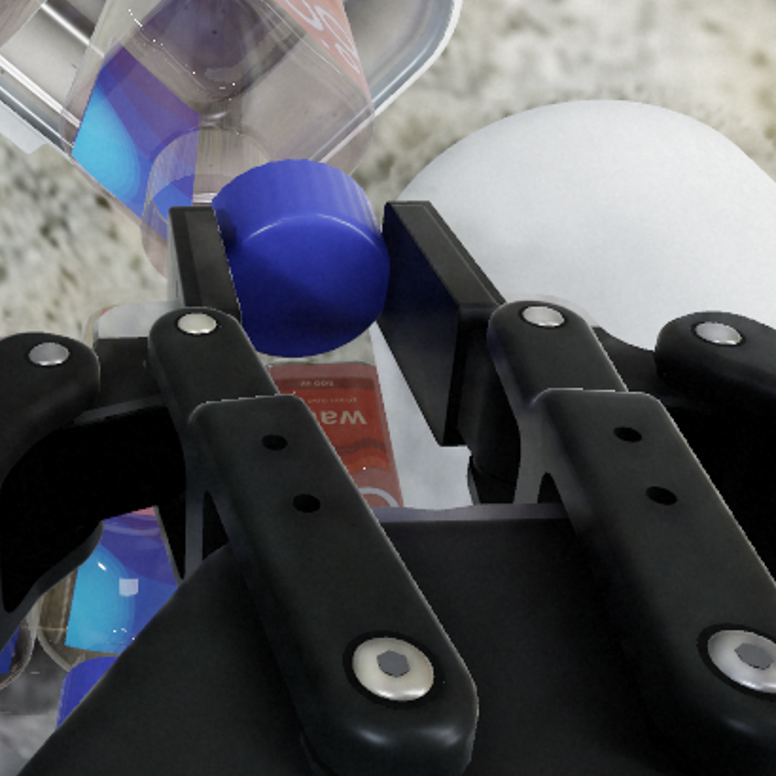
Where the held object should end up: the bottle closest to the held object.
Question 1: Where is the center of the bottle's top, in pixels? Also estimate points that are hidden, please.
[207, 234]
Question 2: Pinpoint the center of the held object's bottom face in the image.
[286, 235]
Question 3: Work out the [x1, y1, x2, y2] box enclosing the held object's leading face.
[199, 159, 374, 304]
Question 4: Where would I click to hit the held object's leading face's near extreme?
[288, 158]
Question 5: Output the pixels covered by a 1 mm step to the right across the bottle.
5.3
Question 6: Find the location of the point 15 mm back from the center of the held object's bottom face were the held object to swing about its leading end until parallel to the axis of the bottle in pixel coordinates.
[289, 279]
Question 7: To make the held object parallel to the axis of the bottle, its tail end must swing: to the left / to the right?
Left
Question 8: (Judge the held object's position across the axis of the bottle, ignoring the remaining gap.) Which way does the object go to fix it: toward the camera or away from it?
Away from the camera, 5.4 mm.
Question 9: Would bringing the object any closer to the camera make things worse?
Yes
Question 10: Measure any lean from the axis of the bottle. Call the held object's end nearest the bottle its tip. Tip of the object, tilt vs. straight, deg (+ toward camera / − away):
6°
